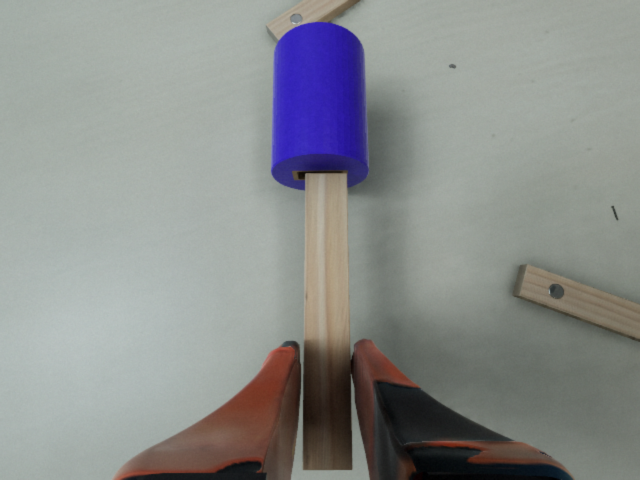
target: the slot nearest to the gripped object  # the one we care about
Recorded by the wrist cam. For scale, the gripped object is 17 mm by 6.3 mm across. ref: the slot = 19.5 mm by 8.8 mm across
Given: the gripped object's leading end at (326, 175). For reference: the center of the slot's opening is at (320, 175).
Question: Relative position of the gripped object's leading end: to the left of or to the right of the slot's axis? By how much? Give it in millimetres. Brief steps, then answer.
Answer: Leading end at (326, 175), slot at (320, 175)
Gap along the axis ≈ 2.7 mm
Pushed straight in, it lands at (326, 169)
Its miss has a component of 6.1 px right
Scale that way ≈ 2.34 px/mm
Offset = 6.1 / 2.34 = 2.6 mm
Final answer: 2.6 mm right
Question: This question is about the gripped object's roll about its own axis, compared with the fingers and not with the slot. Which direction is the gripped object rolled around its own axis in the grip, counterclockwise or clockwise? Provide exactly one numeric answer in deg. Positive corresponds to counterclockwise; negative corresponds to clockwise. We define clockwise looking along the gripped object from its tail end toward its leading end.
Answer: +1
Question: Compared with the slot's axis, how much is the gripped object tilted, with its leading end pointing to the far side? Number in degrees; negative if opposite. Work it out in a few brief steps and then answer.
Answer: If it were straight, the gripped object would be seen about 68° from end-on
It's seen about 67° from end-on
Its tail end leans 68 - 67 = 1° to the near side, so its leading end points to the far side
Final answer: +1
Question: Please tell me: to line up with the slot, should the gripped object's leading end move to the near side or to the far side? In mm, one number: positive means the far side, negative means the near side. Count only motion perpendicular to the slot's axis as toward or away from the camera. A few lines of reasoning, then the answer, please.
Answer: Leading end at (326, 175), slot at (320, 175)
Gap along the axis ≈ 2.7 mm
Pushed straight in, it lands at (326, 169)
Its miss has a component of 5.9 px to the near side
Scale that way ≈ 0.93 px/mm
Offset = 5.9 / 0.93 = 6.3 mm
Final answer: +6.3
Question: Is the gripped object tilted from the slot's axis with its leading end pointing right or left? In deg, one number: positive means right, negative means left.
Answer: 0
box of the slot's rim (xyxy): [296, 171, 343, 179]
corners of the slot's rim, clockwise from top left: (296, 171), (343, 171), (341, 178), (298, 179)
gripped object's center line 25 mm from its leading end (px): (326, 234)
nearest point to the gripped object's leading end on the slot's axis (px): (320, 181)
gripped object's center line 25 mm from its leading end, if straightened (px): (326, 234)
